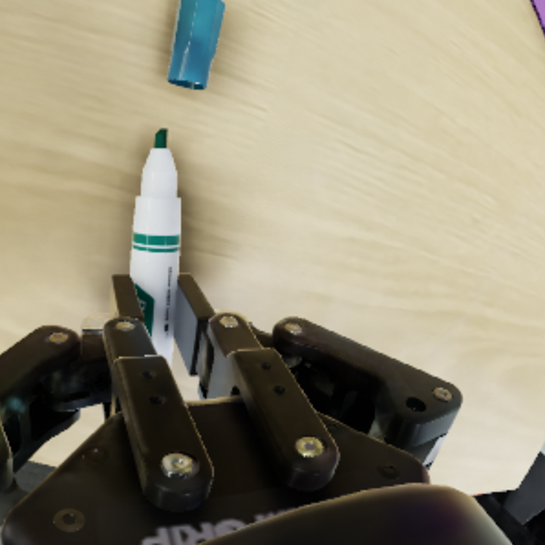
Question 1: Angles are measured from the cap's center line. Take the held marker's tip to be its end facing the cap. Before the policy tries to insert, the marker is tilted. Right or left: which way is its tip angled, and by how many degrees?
Left, 10 degrees

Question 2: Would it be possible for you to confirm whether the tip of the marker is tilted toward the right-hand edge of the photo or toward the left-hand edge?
It is tilted toward the left-hand edge.

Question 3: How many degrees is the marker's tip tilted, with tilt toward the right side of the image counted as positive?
-10°

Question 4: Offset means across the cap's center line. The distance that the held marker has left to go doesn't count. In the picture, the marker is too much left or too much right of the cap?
Too much left

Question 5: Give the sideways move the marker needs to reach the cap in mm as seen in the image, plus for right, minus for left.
+5 mm

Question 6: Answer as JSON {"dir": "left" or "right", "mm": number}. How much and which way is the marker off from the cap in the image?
{"dir": "left", "mm": 5}
